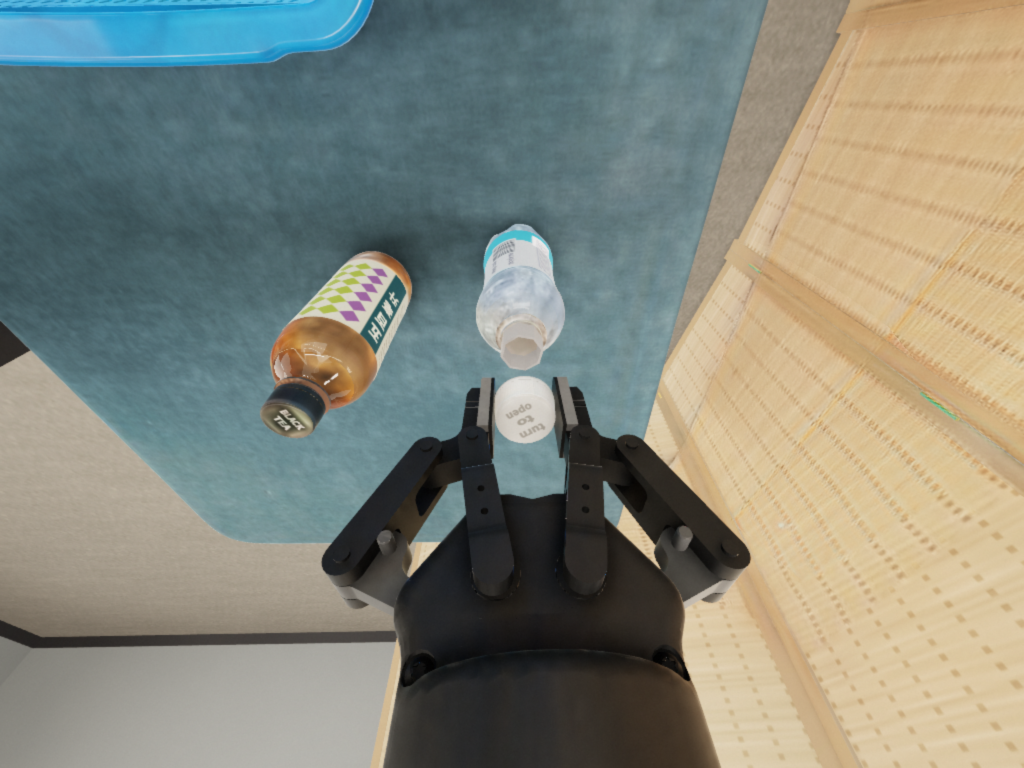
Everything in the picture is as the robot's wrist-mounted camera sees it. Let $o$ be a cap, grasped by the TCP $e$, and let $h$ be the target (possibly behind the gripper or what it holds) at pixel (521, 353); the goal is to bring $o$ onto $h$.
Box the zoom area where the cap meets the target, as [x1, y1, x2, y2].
[440, 310, 580, 450]
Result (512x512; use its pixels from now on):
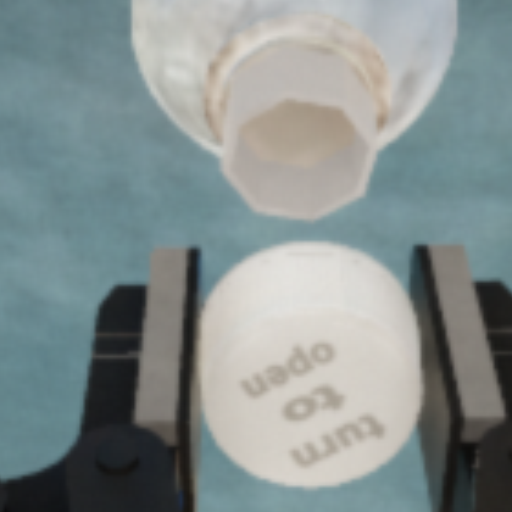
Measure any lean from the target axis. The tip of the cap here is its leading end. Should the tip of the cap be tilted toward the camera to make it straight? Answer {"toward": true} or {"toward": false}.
{"toward": true}
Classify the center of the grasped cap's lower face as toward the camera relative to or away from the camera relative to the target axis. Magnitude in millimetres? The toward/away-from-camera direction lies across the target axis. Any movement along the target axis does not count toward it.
5.6 mm away
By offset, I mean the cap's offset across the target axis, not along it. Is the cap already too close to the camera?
No
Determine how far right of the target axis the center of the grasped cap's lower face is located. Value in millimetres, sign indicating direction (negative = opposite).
+0.2
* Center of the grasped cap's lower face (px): (307, 336)
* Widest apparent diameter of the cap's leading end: 218 px
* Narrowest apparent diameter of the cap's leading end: 184 px
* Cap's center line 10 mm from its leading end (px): (310, 375)
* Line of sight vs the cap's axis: 32 degrees
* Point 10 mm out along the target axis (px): (300, 196)
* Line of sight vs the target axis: 34 degrees
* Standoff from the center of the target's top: 36.4 mm
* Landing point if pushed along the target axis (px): (301, 188)
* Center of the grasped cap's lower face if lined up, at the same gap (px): (304, 306)
